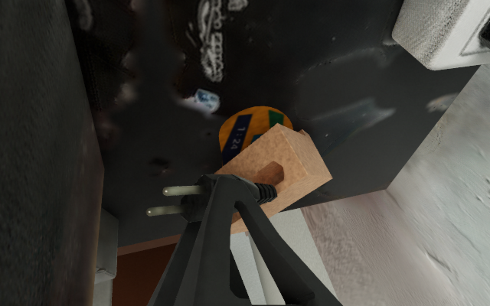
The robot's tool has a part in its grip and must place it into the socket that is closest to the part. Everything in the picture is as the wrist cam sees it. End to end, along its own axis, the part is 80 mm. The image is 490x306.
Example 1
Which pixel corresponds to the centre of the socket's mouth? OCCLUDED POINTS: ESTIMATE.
[267, 177]

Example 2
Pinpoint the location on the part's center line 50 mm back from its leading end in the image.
[208, 198]

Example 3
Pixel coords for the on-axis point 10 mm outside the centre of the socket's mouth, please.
[260, 177]

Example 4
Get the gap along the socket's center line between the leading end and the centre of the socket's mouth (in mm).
1.6 mm

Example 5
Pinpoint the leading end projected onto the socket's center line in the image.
[266, 177]

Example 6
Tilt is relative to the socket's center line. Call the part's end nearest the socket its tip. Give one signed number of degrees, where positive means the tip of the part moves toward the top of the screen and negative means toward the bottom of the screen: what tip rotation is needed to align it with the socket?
-4

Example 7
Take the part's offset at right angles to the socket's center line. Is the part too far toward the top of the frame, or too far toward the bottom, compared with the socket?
Too far toward the bottom

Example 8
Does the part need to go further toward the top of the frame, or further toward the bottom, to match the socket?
Further toward the top

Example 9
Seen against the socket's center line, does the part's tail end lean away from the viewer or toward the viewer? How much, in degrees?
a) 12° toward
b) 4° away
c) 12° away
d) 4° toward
c

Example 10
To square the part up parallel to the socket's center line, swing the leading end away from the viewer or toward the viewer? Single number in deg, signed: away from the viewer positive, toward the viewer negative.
+12

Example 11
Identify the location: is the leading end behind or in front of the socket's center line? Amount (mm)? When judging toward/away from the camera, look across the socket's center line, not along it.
In front, 3.8 mm
